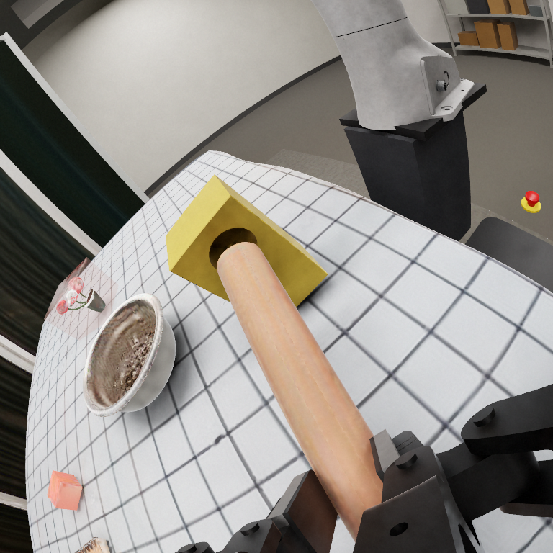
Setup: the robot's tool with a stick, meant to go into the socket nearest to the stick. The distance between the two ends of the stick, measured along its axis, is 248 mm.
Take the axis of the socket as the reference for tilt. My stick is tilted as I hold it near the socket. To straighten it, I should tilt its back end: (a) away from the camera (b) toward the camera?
b

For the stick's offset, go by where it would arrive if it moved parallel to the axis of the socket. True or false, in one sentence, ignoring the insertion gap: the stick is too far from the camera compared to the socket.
False, it is not too far from the camera.

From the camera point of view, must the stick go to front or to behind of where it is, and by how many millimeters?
To behind, 6 mm

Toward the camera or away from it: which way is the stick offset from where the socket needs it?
Toward
